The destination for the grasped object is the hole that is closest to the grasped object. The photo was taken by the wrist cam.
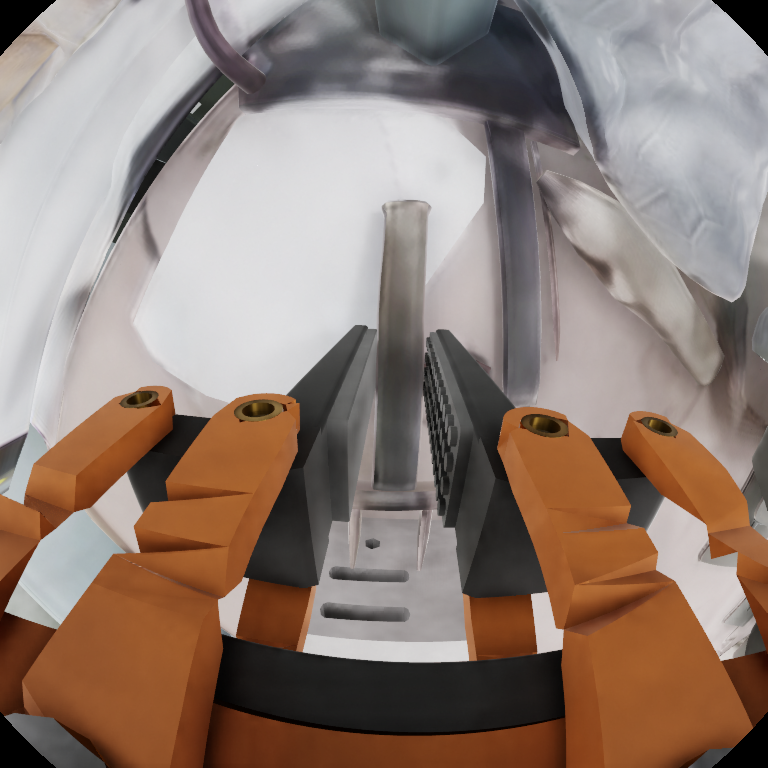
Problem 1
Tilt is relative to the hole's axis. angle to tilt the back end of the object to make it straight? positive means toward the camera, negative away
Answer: +14°
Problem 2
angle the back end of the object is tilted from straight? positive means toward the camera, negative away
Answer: -14°
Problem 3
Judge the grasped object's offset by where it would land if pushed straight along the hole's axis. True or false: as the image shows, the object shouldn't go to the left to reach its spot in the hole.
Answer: False
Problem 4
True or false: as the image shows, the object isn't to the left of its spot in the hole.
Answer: True
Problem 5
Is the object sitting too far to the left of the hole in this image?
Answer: No
